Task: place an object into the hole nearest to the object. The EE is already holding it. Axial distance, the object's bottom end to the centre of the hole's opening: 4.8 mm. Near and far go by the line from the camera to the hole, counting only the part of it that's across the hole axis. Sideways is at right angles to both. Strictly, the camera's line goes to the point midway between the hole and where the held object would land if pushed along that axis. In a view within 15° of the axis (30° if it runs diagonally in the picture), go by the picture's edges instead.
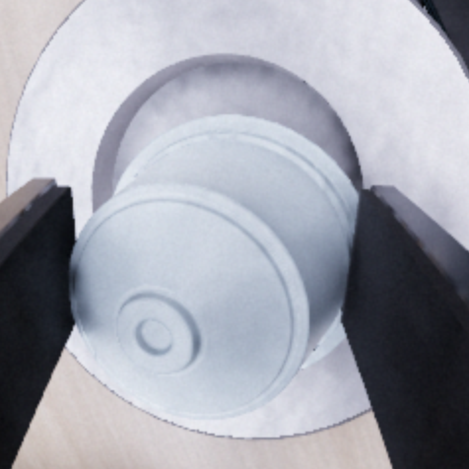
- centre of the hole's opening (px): (216, 199)
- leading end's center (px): (232, 255)
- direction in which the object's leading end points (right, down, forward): [0.32, -0.17, 0.93]
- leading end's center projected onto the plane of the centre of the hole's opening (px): (238, 250)
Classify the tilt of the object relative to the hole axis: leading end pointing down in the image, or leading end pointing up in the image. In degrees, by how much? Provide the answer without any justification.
4.2° up
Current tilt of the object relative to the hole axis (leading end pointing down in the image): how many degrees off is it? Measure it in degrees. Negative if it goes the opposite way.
-4.2
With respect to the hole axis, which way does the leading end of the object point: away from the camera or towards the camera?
towards
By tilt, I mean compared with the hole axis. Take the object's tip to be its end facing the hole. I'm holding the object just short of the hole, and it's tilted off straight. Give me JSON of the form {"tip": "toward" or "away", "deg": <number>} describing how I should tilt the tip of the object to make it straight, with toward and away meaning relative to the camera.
{"tip": "away", "deg": 3.4}
